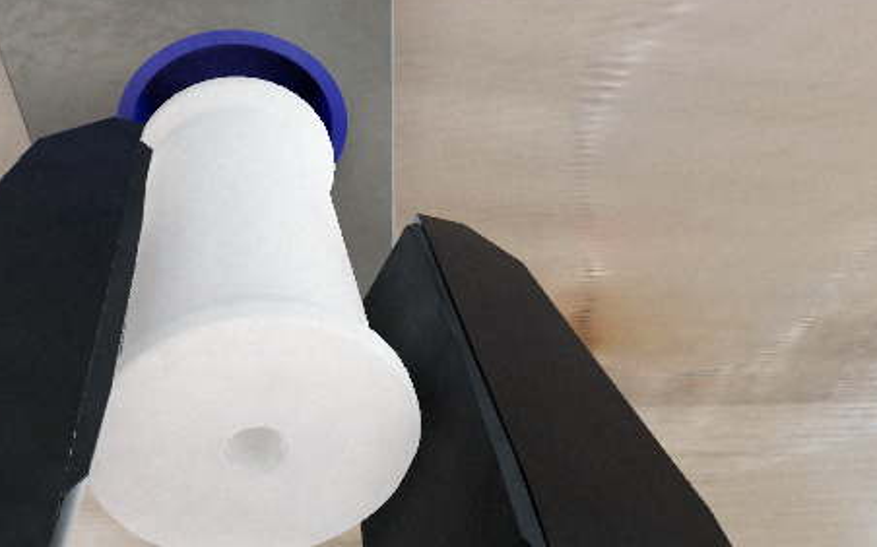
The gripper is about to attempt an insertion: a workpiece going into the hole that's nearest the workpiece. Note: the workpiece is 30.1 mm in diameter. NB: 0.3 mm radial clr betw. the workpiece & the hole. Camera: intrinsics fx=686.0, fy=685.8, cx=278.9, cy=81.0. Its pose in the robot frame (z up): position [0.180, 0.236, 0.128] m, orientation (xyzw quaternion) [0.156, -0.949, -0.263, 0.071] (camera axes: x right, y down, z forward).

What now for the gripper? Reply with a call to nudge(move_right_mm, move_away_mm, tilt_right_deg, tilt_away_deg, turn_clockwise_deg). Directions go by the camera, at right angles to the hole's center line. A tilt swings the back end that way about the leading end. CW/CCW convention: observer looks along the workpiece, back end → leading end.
nudge(-0.3, -4.0, -2, 8, 0)

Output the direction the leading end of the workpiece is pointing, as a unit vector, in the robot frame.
[0.00, 0.14, -0.99]

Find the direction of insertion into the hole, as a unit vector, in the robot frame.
[0.00, 0.00, -1.00]

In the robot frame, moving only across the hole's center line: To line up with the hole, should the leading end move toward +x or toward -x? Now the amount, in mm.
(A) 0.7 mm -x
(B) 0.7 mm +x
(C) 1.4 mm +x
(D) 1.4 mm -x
C

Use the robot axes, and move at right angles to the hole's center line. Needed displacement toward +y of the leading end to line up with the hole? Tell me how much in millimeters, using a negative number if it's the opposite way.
-3.7

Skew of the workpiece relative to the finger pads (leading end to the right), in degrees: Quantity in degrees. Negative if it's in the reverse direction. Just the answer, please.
-1

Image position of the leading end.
(234, 166)

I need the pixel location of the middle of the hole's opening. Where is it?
(233, 131)

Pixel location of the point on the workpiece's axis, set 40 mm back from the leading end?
(249, 371)

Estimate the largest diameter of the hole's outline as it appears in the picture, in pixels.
200 px

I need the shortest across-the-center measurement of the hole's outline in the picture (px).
162 px

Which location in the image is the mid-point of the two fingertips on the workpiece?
(255, 240)

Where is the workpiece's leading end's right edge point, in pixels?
(331, 164)

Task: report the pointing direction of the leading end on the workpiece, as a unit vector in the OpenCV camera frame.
[-0.10, -0.40, 0.91]

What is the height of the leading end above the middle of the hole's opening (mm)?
3.5 mm

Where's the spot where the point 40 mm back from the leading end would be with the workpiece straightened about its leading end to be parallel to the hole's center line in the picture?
(233, 409)

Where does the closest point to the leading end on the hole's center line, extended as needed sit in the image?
(233, 145)
